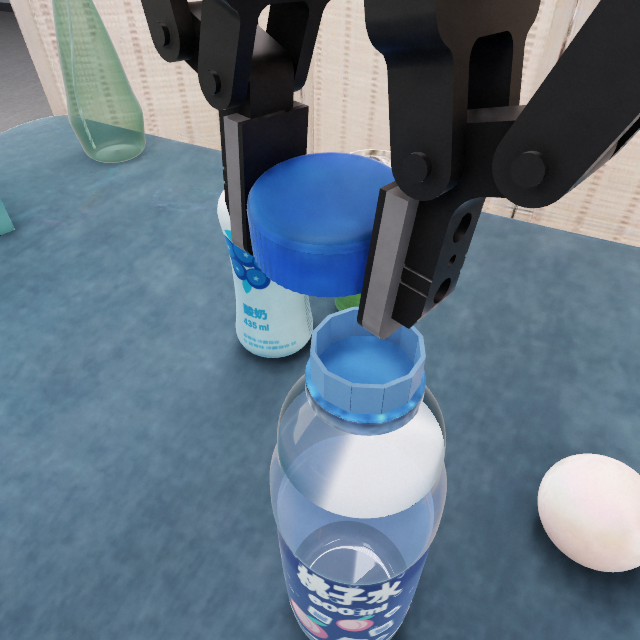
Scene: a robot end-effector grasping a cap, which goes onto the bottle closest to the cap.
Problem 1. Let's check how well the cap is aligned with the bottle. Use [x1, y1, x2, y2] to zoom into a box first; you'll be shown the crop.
[180, 90, 560, 470]
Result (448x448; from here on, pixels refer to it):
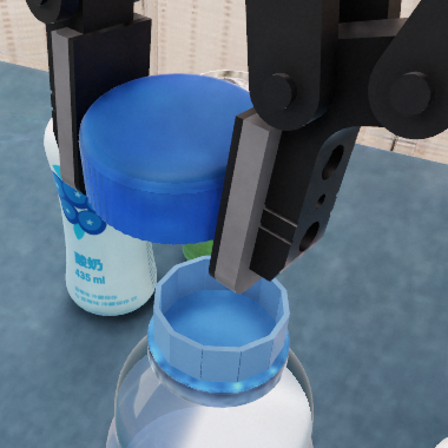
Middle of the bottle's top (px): (221, 299)
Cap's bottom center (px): (177, 180)
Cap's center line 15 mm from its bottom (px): (177, 121)
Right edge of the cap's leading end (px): (270, 183)
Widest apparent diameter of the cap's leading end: 184 px
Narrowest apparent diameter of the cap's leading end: 118 px
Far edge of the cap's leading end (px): (182, 127)
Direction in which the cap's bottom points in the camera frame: [0.02, 0.67, 0.74]
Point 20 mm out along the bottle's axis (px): (226, 237)
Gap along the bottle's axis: 32.5 mm
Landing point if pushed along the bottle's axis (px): (175, 287)
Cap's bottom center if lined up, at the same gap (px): (230, 191)
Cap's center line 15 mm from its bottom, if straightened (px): (178, 117)
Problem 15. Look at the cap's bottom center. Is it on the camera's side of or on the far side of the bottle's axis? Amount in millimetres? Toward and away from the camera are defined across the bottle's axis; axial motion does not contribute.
Far side, 3.5 mm
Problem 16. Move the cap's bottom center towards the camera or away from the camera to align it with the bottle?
Towards
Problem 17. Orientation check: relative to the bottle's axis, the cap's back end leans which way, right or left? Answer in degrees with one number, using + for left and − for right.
0.6
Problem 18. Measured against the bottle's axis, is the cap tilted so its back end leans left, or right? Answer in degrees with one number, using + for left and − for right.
0.6
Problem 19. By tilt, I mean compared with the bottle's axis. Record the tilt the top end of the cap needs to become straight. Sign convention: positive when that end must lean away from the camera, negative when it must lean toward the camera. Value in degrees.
5.8°
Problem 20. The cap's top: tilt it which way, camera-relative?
Away from the camera.
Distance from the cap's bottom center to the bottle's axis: 12.2 mm
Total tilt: 5.9°
